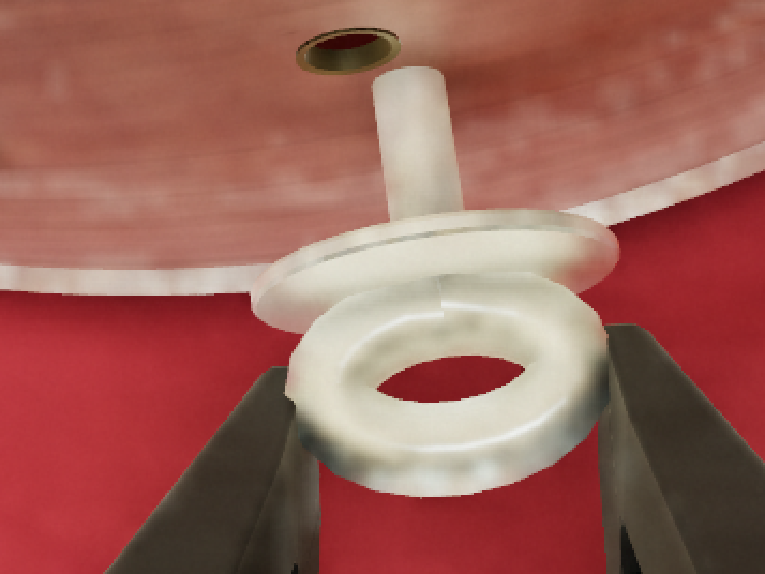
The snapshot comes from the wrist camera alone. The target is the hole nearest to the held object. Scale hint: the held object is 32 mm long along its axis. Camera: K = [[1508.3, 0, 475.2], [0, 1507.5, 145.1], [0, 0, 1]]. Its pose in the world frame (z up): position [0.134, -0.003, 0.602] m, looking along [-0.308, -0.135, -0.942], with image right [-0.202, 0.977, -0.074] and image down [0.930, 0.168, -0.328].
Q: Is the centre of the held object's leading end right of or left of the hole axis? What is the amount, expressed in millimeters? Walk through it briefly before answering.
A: Leading end at (407, 81), hole at (348, 54)
Gap along the axis ≈ 1.3 mm
Pushed straight in, it lands at (405, 65)
Its miss has a component of 54.0 px right
Scale that way ≈ 13.15 px/mm
Offset = 54.0 / 13.15 = 4.1 mm
Final answer: Right, 4.1 mm
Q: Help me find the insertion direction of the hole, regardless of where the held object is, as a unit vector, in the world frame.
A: [-0.93, -0.36, 0.00]
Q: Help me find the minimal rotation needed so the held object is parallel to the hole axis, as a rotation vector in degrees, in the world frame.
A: [0, 1, 1]
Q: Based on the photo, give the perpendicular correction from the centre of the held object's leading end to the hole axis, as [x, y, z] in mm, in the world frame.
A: [1.4, -3.6, 4.0]
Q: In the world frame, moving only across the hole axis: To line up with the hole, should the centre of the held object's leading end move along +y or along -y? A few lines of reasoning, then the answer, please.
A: Move right ≈ -4.1 mm, along [-0.36, 0.93, -0.07]
Move farther from the camera ≈ -3.7 mm, along [0.02, -0.07, -1.00]
y: -4.1 × 0.93 + -3.7 × -0.07 = -3.6 mm
Final answer: -y
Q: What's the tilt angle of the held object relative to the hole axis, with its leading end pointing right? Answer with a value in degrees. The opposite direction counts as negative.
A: +1
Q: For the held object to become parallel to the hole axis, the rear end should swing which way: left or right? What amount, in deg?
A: Right, 1 degree
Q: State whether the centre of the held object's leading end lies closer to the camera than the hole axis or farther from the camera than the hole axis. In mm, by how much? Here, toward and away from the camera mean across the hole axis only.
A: Farther, 3.7 mm
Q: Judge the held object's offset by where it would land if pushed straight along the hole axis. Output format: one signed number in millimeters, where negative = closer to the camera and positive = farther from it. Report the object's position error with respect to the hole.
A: 3.7
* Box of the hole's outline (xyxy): [307, 36, 389, 71]
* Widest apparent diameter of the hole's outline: 83 px
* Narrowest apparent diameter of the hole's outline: 33 px
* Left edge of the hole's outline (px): (306, 61)
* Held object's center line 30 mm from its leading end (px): (464, 470)
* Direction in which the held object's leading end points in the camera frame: [-0.15, -0.93, 0.34]
